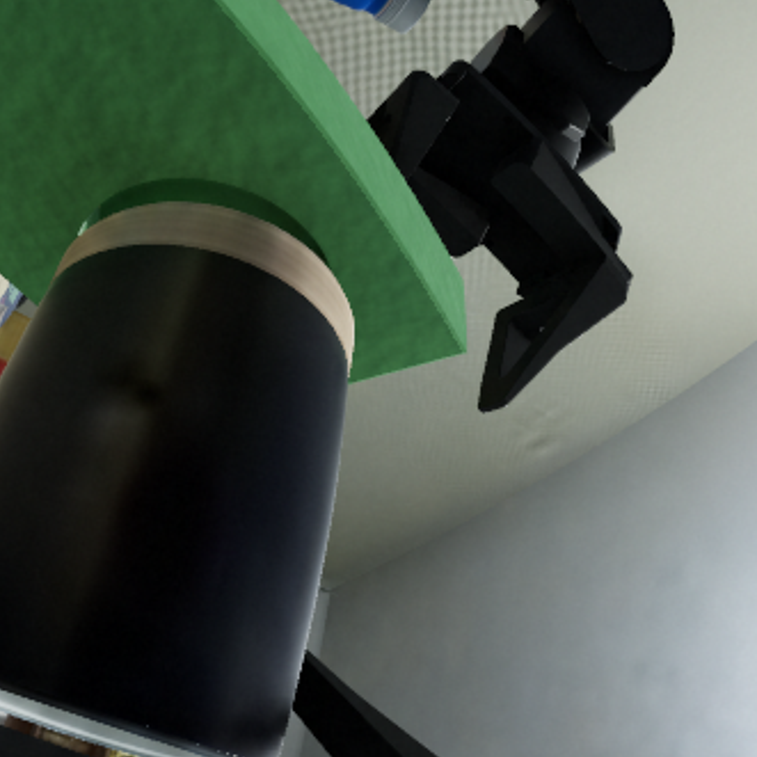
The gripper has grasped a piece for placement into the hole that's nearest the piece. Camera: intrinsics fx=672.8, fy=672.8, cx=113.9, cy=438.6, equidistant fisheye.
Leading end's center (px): (203, 313)
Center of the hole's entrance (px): (200, 287)
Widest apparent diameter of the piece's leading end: 292 px
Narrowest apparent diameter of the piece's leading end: 192 px
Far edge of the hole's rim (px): (176, 365)
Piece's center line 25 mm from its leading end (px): (179, 391)
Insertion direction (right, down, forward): [0.30, -0.82, 0.50]
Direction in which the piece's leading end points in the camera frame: [0.30, -0.83, 0.47]
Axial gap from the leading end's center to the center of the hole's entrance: 27 mm
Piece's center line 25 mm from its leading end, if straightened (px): (179, 389)
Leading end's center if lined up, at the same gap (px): (179, 354)
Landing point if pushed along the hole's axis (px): (223, 246)

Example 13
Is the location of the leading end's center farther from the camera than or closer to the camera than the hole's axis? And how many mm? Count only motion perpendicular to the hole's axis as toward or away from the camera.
19 mm closer

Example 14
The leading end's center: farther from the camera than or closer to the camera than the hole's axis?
Closer

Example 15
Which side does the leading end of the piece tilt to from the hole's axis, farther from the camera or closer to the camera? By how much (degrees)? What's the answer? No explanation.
2° closer

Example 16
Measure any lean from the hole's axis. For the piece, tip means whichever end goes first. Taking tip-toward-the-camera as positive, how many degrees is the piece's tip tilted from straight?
2 degrees

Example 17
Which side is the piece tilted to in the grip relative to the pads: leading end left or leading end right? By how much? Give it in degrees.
0°
